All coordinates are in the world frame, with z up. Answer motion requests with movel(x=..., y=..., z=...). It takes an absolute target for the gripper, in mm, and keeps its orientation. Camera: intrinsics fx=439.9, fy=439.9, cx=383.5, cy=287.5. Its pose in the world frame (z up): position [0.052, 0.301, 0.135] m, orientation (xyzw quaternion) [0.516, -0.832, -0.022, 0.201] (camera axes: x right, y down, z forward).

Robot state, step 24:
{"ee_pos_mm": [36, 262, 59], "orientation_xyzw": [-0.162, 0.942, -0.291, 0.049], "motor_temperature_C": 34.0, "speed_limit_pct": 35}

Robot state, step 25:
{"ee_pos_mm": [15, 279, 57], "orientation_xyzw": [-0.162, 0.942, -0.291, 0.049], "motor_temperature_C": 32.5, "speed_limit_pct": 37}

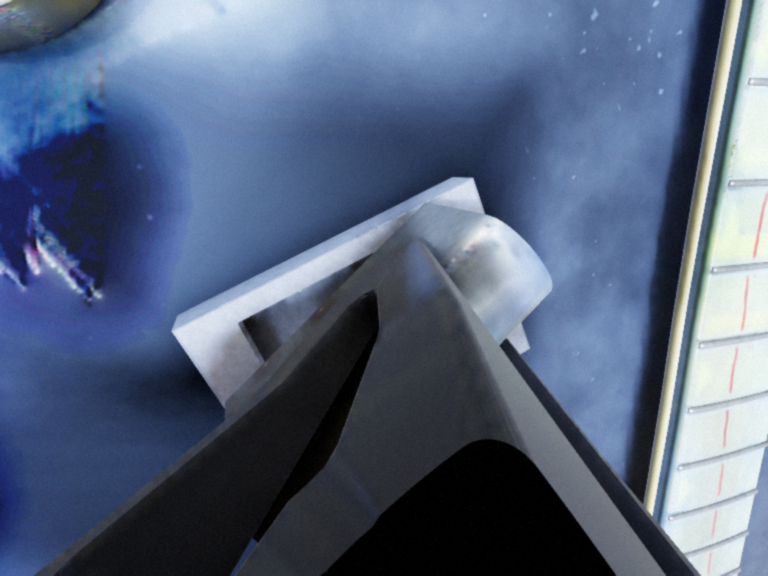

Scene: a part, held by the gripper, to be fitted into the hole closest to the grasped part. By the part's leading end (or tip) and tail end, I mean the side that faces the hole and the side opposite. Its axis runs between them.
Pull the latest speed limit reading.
37%

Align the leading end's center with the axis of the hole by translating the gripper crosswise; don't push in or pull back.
movel(x=11, y=273, z=57)

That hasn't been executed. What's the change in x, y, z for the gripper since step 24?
[-21, 17, -2]
